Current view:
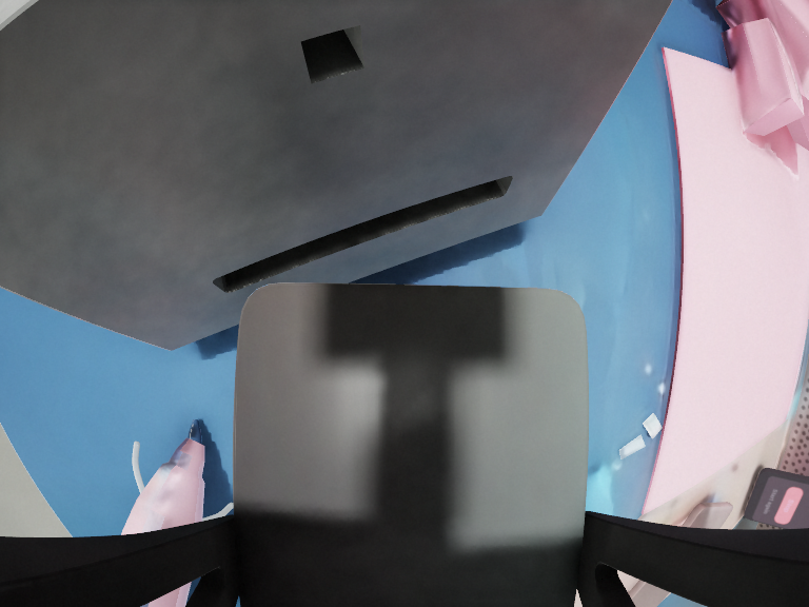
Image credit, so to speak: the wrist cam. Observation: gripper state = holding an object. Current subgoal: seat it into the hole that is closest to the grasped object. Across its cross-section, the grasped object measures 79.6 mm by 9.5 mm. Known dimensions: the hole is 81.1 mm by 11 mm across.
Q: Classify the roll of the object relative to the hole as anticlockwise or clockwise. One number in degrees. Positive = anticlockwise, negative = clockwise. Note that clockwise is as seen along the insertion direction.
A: 0.5

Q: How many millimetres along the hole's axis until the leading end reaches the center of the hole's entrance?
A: 19.1 mm

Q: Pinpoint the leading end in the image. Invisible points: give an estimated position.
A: [414, 288]

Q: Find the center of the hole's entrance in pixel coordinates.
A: [366, 231]

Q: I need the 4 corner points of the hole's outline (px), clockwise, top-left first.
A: [209, 281], [514, 174], [505, 195], [227, 294]

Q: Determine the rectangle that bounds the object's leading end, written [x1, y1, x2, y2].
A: [256, 280, 571, 296]

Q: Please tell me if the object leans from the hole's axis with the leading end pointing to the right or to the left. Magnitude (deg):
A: 22.3° right

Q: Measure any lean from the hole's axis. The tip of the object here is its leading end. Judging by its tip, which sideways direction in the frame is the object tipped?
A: Right

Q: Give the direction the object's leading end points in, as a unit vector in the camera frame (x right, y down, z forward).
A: [0.02, -0.97, 0.22]

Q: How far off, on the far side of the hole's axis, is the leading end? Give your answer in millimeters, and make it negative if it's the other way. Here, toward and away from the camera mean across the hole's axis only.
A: -2.9

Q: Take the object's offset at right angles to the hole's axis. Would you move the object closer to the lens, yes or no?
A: No

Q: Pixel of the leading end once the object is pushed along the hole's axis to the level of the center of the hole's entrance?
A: [385, 218]

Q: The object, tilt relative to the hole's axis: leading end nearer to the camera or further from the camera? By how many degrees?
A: 0.3° nearer
